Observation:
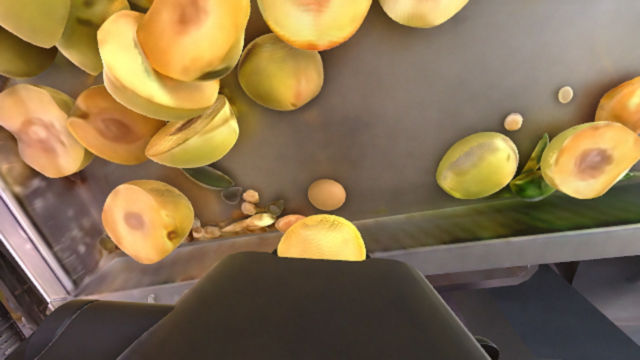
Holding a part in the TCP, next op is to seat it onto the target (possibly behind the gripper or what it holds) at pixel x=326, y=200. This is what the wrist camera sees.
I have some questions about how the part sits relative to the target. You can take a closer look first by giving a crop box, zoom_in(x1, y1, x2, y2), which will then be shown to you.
zoom_in(250, 160, 400, 310)
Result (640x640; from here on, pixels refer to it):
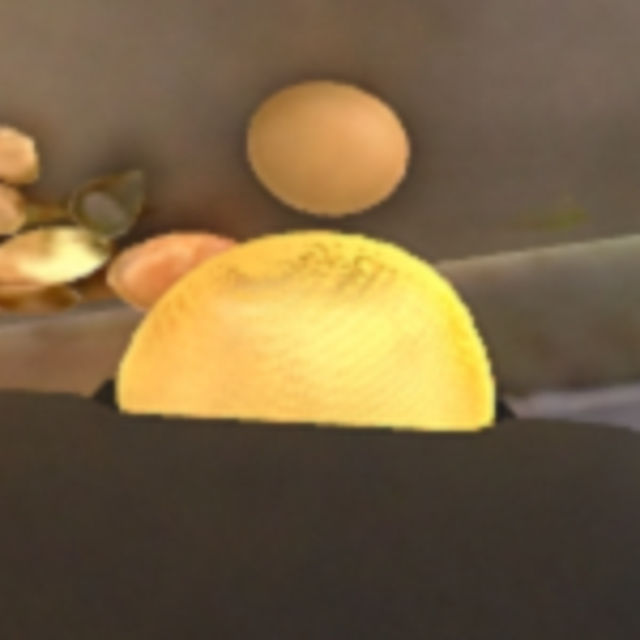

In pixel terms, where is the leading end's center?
[311, 421]

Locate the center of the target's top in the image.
[325, 172]

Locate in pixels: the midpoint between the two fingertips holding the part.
[301, 416]

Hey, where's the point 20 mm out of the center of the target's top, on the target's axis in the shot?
[321, 222]

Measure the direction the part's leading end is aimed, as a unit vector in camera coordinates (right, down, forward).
[0.04, -0.30, 0.95]

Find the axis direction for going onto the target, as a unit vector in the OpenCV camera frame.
[0.06, -0.38, 0.92]

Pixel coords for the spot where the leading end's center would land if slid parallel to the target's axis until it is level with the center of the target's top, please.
[326, 213]

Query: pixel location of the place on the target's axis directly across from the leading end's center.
[310, 370]

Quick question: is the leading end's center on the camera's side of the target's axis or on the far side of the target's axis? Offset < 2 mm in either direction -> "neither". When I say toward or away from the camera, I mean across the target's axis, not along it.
far side

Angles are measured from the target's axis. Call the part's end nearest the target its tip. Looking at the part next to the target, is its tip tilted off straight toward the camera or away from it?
Its tip is tilted off away from the camera.

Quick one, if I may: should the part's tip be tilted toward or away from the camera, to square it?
Toward

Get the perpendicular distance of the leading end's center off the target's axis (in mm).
9.0
